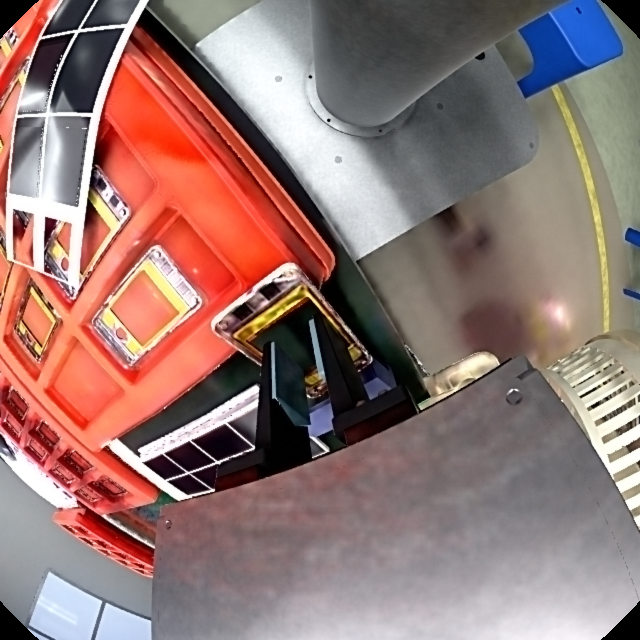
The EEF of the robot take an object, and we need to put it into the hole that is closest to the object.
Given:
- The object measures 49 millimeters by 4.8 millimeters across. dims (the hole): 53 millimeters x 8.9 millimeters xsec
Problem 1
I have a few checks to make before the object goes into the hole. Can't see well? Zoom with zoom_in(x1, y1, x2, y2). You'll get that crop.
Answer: zoom_in(200, 170, 500, 470)
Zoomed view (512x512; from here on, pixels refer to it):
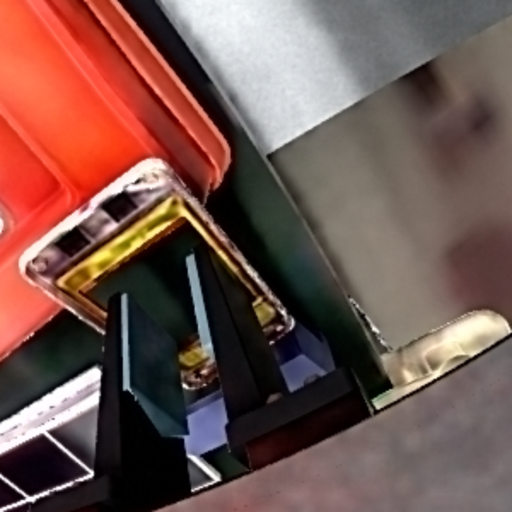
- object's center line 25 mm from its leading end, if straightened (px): (206, 333)
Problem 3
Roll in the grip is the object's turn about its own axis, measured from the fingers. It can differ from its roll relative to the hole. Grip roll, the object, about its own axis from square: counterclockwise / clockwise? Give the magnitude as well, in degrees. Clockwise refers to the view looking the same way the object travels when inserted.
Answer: 6° counterclockwise
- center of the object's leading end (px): (242, 356)
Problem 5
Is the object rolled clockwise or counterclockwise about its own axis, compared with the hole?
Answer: counterclockwise
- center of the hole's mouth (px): (211, 383)
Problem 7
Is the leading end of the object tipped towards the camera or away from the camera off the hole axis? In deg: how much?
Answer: 3° away
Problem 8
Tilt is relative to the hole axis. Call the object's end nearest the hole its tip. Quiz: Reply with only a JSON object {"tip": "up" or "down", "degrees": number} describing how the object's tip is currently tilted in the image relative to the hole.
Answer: {"tip": "down", "degrees": 5}
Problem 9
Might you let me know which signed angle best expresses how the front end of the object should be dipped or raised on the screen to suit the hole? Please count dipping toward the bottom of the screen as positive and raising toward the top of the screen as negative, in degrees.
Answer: -5°
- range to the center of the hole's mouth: 21.1 cm
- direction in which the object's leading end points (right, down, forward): [0.48, 0.52, 0.70]
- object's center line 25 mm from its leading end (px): (212, 329)
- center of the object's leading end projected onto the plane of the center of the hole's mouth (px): (254, 364)
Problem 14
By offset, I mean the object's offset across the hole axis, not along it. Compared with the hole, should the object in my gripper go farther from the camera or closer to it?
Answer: It should go farther from the camera.
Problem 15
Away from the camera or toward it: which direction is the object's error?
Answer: Toward the camera.
